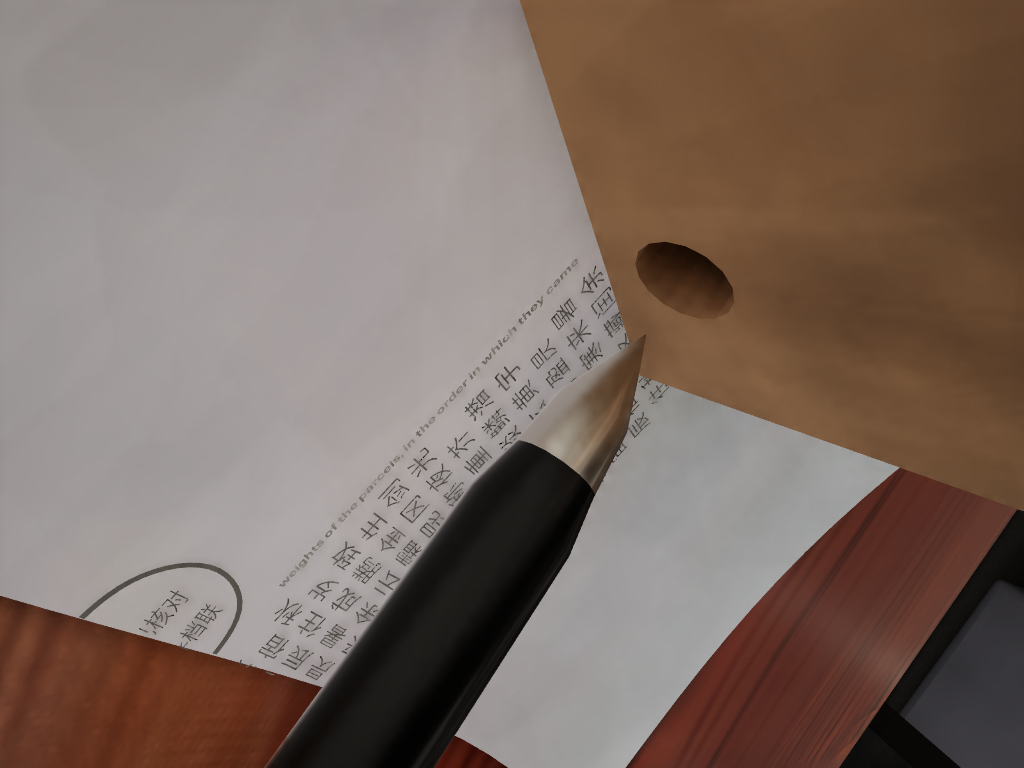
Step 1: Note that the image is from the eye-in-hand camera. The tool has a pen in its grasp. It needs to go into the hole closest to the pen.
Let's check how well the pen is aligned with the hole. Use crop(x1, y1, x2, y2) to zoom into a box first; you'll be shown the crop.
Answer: crop(370, 210, 800, 640)
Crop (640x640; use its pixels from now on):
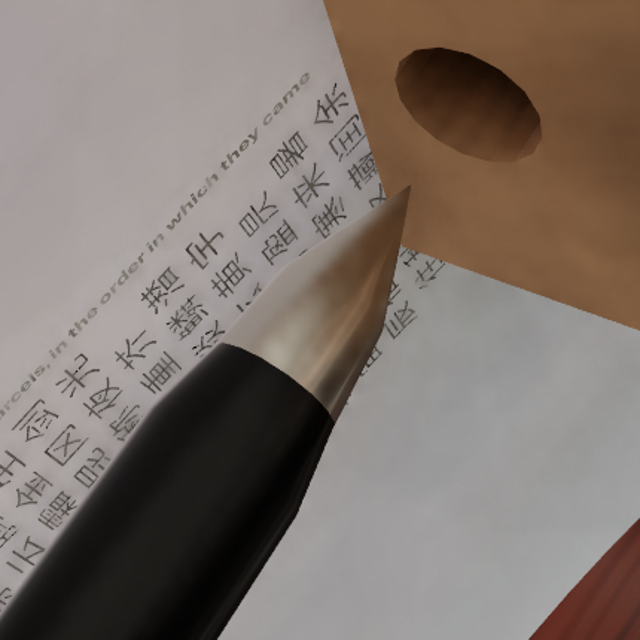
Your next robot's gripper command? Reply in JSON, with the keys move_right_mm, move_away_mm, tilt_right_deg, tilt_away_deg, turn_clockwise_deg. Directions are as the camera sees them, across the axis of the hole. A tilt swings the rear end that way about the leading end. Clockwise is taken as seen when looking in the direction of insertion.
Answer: {"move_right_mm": 0.2, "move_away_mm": -0.4, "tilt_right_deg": 1, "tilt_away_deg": -2, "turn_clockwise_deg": 0}
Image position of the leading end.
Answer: (411, 184)
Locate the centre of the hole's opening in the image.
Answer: (466, 107)
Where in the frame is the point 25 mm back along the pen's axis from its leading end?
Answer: (168, 541)
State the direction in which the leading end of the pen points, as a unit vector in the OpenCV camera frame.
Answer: [0.57, -0.77, 0.30]
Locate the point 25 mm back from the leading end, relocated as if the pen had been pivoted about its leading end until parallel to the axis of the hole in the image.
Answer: (173, 543)
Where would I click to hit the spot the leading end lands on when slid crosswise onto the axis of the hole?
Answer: (415, 183)
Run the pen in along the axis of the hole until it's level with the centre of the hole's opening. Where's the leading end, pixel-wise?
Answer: (461, 108)
